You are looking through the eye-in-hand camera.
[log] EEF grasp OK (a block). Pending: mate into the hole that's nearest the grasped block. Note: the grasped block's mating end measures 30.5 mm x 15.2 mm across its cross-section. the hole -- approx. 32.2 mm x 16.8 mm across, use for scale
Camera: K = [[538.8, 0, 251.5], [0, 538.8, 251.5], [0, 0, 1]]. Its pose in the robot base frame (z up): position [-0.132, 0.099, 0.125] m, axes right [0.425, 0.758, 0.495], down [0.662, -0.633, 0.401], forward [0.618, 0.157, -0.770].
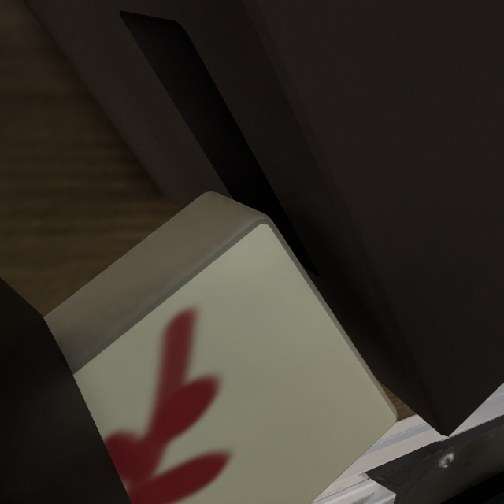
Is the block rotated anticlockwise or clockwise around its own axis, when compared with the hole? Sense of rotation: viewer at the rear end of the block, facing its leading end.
Anticlockwise
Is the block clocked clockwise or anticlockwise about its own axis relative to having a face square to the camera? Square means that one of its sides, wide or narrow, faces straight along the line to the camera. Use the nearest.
Clockwise
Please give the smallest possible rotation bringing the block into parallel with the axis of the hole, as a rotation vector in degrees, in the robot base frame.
[0, 0, -1]
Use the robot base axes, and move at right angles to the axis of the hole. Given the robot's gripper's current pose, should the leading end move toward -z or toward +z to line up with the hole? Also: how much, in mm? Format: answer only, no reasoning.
-z, 10.6 mm
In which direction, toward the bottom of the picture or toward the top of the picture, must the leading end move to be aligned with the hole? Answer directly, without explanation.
Up
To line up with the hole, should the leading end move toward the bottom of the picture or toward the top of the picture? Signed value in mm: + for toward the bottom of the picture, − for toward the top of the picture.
-18.0
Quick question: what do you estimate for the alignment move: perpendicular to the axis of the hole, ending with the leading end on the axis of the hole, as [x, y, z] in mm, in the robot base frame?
[-14.6, 0.0, -10.6]
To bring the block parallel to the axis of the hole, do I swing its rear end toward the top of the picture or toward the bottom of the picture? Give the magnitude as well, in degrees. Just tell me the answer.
Up, 1 degree
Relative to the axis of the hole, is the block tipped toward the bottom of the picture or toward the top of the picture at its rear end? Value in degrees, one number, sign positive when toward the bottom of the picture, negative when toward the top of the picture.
+1
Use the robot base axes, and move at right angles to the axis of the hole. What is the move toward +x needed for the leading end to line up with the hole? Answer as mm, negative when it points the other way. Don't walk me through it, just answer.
-14.6
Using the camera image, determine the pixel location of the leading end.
(309, 297)
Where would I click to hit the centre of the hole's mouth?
(225, 152)
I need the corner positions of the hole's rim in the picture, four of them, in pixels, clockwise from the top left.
(116, 9), (181, 21), (322, 280), (250, 226)
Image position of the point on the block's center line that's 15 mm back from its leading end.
(206, 392)
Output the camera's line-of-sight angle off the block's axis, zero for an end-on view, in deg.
80 degrees
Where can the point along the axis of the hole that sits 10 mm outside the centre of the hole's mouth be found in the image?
(152, 210)
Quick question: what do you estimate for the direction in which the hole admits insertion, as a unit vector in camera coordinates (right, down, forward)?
[0.76, -0.63, 0.16]
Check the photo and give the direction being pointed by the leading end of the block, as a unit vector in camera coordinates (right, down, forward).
[0.74, -0.65, 0.15]
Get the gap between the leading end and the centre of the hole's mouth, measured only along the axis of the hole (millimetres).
2.9 mm
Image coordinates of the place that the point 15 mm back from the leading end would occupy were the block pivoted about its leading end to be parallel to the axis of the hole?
(204, 389)
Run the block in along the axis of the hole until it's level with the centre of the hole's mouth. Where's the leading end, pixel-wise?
(329, 280)
